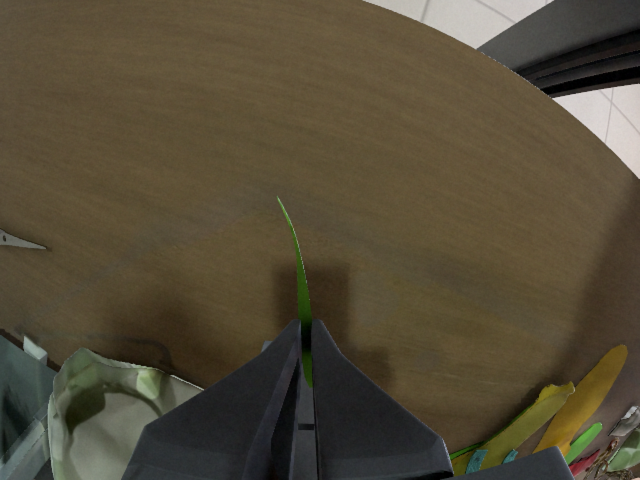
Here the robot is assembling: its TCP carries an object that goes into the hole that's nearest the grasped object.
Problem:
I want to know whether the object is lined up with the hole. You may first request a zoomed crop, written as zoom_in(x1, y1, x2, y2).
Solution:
zoom_in(260, 280, 420, 440)
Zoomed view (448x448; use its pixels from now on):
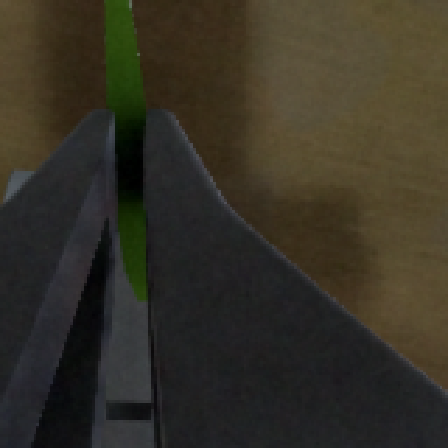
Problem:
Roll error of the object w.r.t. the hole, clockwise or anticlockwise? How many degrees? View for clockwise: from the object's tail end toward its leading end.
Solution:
Can't tell exactly from this view: probably between 15° clockwise and 14° anticlockwise. I'd look again from closer, or from another side.
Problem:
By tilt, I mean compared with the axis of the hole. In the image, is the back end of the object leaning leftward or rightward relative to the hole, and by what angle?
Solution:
Leftward, 6°
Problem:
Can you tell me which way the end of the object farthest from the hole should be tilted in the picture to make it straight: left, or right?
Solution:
Right
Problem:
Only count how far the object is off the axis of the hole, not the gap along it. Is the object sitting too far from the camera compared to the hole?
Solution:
Yes
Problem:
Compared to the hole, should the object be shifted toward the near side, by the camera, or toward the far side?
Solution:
Toward the near side, 5 mm.
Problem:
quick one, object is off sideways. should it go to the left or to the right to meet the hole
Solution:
to the left
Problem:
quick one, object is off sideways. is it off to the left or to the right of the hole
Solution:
to the right
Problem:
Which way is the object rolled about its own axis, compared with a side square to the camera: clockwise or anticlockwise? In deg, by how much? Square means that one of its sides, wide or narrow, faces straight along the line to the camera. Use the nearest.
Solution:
Unclear from this view: somewhere between 4° clockwise and 25° anticlockwise. A closer look or another angle would help.
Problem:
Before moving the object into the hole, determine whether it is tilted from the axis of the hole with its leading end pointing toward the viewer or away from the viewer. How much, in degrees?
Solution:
Away, 5°
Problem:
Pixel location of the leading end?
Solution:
(144, 297)
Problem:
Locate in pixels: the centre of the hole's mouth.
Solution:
(129, 411)
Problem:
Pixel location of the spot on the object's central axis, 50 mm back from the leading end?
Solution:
(112, 18)
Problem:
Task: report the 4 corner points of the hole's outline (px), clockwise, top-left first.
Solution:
(106, 401), (152, 402), (152, 421), (105, 419)
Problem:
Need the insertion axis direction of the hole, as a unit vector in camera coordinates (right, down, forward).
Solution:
[-0.03, 0.97, 0.25]
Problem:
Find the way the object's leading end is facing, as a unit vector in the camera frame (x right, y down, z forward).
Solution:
[0.07, 0.94, 0.34]
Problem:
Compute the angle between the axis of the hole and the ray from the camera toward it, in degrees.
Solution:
40°
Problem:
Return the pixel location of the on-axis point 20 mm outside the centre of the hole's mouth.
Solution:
(129, 329)
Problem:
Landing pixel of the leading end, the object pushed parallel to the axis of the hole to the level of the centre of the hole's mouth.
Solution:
(142, 389)
